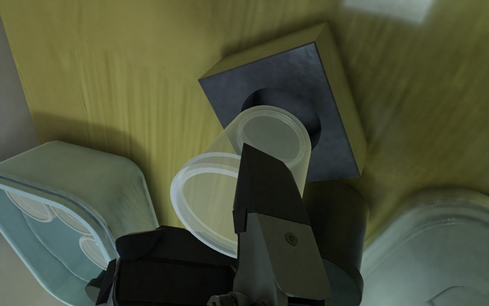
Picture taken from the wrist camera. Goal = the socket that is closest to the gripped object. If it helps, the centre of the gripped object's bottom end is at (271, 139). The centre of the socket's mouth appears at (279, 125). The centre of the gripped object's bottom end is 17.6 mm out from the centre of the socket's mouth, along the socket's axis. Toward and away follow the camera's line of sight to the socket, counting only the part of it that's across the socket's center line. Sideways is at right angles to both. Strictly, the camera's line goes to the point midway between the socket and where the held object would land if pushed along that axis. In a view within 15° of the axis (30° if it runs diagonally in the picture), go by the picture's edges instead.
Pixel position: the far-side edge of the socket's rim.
(263, 152)
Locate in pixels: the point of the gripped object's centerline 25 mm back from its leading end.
(255, 169)
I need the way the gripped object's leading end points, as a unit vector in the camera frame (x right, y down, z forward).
[0.35, -0.60, 0.72]
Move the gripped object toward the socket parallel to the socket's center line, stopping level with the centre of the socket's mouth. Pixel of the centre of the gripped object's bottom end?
(280, 122)
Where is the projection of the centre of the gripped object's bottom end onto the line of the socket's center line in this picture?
(269, 142)
